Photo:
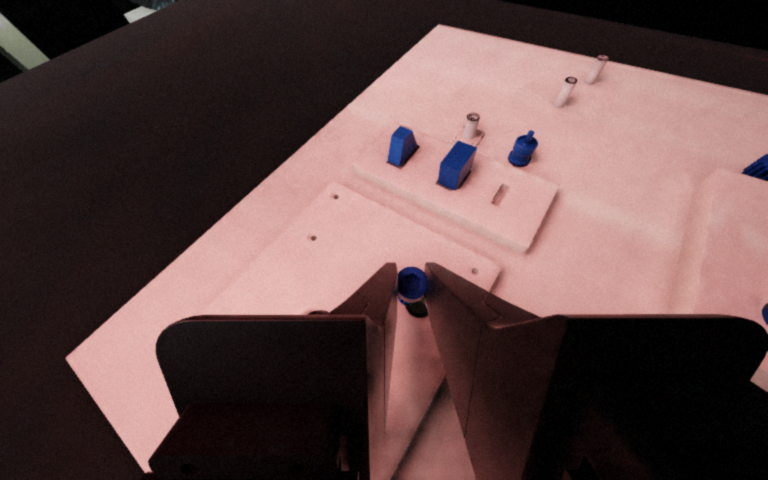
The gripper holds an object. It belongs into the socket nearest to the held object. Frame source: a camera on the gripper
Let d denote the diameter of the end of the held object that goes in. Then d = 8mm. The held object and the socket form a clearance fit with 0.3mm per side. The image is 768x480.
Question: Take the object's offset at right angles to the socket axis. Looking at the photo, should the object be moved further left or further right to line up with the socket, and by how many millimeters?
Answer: Further right, 6.0 mm
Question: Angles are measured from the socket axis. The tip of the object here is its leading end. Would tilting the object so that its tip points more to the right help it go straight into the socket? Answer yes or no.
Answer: yes
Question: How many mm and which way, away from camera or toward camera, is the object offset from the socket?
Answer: 2.4 mm away from the camera.
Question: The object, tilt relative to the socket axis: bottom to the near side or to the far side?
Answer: far side
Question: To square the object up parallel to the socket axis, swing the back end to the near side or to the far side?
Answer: far side
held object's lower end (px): (406, 296)
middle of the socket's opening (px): (418, 304)
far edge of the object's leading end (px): (406, 287)
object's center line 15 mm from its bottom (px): (409, 289)
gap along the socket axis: 2.4 mm
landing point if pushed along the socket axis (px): (406, 298)
